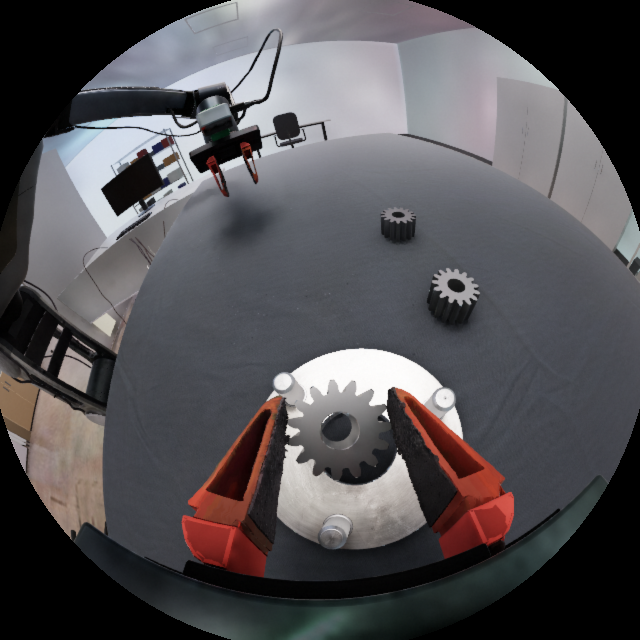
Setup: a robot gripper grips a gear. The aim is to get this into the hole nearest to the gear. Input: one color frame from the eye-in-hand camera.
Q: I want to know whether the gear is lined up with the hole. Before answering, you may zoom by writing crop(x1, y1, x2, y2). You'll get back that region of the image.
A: crop(270, 370, 440, 540)
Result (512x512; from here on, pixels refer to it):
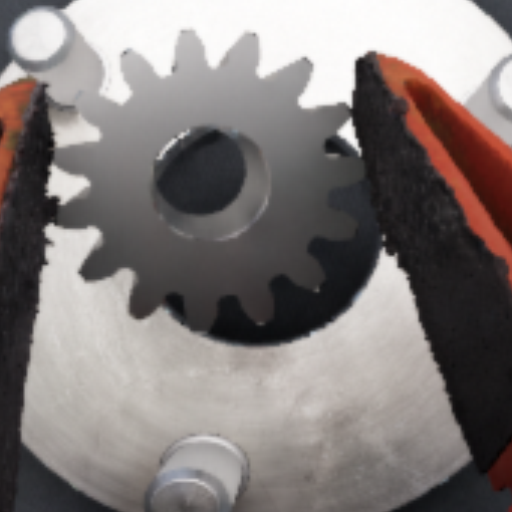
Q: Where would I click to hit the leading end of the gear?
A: (200, 171)
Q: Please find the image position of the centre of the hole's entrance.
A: (258, 226)
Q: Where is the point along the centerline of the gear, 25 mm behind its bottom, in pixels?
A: (210, 183)
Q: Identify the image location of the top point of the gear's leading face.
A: (198, 47)
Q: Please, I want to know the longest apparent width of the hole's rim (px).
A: 249 px
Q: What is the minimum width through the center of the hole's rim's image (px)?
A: 231 px
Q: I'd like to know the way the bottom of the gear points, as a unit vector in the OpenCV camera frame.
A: [0.02, 0.39, 0.92]
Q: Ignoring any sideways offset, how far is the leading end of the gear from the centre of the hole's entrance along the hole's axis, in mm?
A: Can't tell exactly when looking along the axis: about 24 to 40 mm. A look from the side would settle it.
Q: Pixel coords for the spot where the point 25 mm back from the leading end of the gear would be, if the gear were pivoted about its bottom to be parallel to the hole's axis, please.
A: (177, 139)
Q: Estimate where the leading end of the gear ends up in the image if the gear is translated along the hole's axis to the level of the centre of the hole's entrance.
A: (217, 195)
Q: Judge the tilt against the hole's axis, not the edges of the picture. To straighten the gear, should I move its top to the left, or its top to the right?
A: Top to the left
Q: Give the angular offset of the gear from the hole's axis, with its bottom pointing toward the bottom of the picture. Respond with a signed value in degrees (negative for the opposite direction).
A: -14
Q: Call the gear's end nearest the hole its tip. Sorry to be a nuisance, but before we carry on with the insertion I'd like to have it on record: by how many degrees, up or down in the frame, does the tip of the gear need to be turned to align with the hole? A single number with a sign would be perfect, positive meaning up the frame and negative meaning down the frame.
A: -14°
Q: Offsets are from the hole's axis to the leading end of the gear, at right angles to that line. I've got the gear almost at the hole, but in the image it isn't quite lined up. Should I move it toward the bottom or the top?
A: bottom
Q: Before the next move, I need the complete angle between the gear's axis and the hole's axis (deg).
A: 17 degrees
